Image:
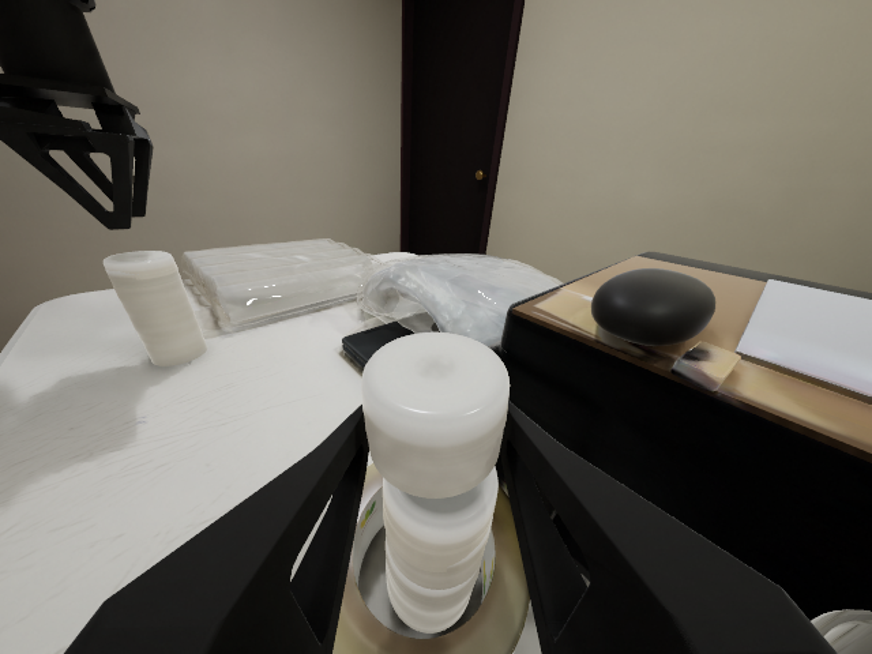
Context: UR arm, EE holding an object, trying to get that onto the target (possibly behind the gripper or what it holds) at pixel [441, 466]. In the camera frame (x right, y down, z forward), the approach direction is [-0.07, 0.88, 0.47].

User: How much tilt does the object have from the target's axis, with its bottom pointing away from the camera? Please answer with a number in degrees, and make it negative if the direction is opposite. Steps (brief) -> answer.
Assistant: Bottom at [434, 432]
30 mm back along its center line: [435, 375]
If it were straight, that would be at [440, 374]
The difference has a component of 1.2 px toward the camera
At about 1.72 px/mm, that's 1.2 / 1.72 = 0.7 mm
Its top leans asin(0.7 / 30) = 1° that way, so its bottom points away from the camera
So: +1
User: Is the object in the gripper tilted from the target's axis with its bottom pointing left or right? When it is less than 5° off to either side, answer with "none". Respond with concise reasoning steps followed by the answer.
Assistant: Bottom at [434, 432]
30 mm back along its center line: [435, 375]
If it were straight, that would be at [440, 374]
The difference has a component of 4.5 px left
At about 2.75 px/mm, that's 4.5 / 2.75 = 1.6 mm
Its top leans asin(1.6 / 30) = 3° that way, so its bottom points right
So: none
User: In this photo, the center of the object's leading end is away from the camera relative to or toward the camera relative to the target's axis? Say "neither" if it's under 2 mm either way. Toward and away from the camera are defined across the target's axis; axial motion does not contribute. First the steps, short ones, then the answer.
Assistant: Bottom at [434, 432], target at [441, 466]
Gap along the axis ≈ 22.3 mm
Pushed straight on, it lands at [431, 466]
Its miss has a component of 1.2 px toward the camera
Scale that way ≈ 2.01 px/mm
Offset = 1.2 / 2.01 = 0.6 mm
So: neither
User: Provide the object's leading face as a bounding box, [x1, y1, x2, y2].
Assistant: [369, 388, 500, 498]
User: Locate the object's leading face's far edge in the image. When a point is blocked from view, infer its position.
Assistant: [440, 388]
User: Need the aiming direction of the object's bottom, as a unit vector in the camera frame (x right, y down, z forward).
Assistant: [-0.01, 0.87, 0.49]
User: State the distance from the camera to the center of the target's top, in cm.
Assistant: 14.1 cm
